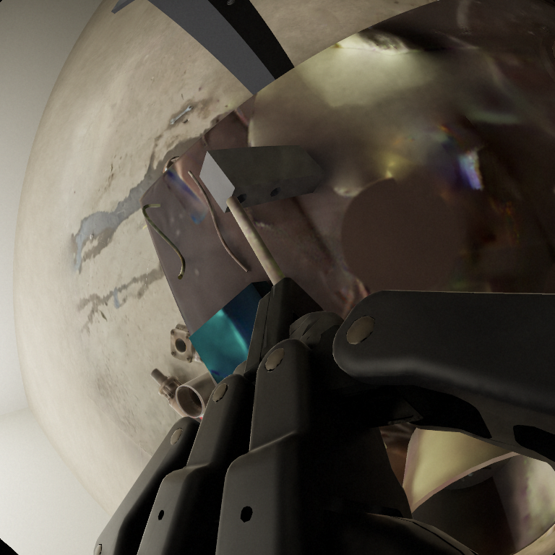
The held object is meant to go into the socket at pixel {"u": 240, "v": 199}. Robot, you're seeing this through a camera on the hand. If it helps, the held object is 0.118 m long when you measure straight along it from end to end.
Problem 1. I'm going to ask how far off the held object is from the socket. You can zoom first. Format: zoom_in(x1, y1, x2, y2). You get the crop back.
zoom_in(170, 160, 280, 270)
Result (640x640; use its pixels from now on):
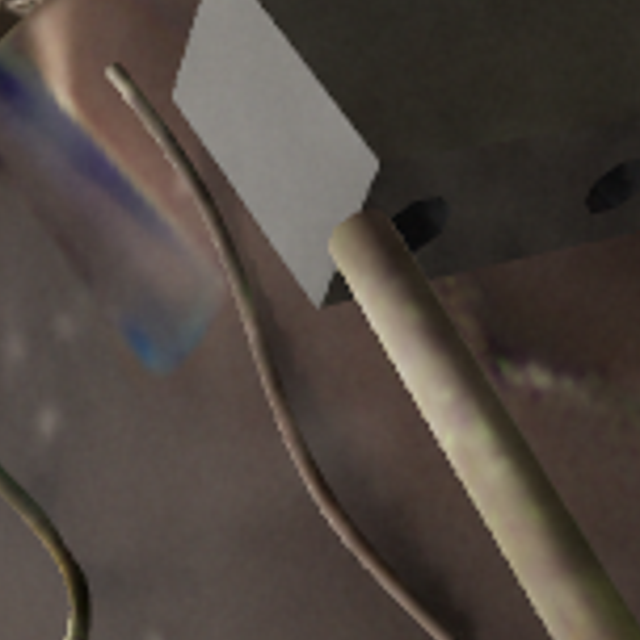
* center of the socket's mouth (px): [413, 228]
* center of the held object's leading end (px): [360, 235]
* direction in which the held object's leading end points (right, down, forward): [-0.47, -0.80, 0.38]
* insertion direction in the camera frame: [-0.56, -0.80, 0.21]
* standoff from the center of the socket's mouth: 5.4 mm
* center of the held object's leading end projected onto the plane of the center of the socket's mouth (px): [327, 189]
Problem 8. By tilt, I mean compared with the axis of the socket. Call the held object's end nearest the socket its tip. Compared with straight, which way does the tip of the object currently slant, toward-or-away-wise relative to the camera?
Away from the camera
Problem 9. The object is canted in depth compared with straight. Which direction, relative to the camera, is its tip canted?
Away from the camera
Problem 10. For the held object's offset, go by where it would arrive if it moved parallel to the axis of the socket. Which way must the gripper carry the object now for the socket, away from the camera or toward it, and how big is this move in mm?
Away from the camera, 13.3 mm.
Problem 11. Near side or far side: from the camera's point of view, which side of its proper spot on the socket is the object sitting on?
Near side
